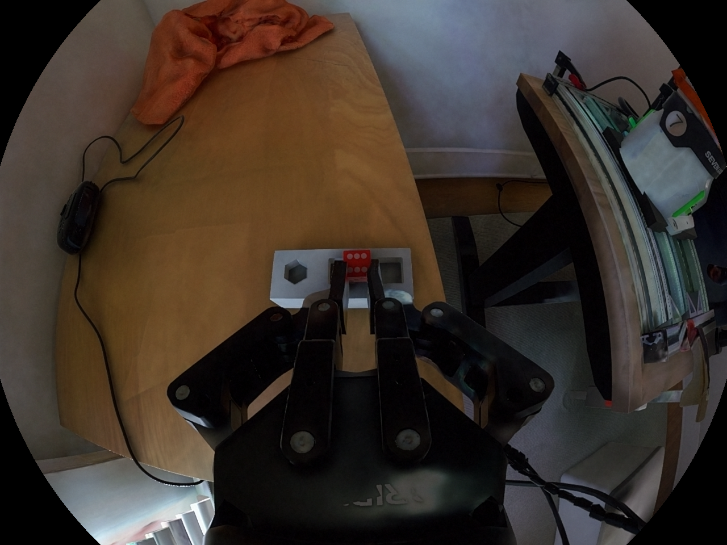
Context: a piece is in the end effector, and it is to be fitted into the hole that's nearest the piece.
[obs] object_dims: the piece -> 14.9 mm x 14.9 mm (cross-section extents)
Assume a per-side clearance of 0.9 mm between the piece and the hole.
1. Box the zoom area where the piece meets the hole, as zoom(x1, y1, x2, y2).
zoom(300, 210, 420, 330)
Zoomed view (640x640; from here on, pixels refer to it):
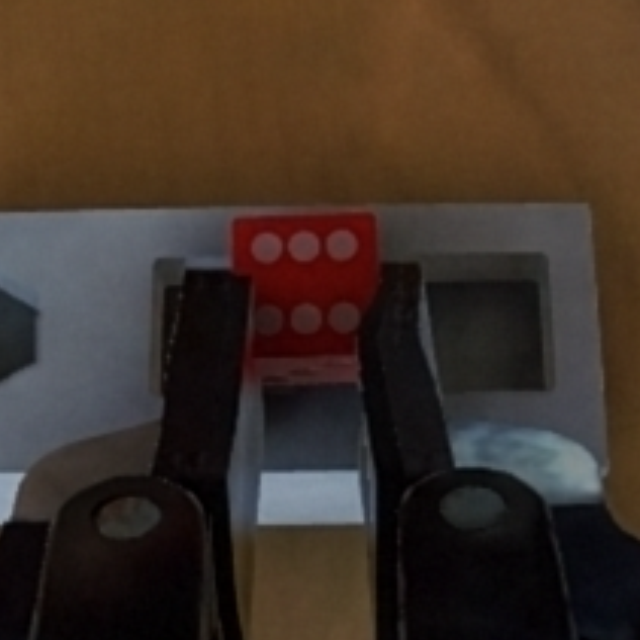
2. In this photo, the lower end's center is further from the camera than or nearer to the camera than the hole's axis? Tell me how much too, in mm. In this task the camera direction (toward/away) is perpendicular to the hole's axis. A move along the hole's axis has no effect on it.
Nearer, 2.4 mm
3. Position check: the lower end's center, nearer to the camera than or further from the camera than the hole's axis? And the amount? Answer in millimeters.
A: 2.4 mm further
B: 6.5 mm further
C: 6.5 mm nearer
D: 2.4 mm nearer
D
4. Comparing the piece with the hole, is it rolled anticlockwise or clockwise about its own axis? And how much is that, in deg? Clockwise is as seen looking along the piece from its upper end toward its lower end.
Anticlockwise, 1 degree
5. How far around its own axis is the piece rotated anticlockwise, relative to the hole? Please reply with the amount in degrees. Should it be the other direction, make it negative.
1
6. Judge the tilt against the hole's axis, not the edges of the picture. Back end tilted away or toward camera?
toward
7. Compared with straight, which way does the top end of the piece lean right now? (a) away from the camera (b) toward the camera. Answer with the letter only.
b
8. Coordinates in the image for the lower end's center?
[310, 318]
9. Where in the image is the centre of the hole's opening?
[223, 324]
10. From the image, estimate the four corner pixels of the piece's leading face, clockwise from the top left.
[242, 256], [375, 251], [380, 382], [244, 387]
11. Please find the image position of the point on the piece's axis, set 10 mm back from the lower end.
[307, 295]
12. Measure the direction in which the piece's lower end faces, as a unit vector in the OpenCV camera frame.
[0.02, 0.23, 0.97]
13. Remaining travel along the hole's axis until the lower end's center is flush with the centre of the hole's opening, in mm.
3.6 mm
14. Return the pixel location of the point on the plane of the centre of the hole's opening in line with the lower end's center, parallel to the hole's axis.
[311, 329]
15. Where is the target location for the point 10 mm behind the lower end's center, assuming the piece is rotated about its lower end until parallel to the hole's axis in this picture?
[307, 286]
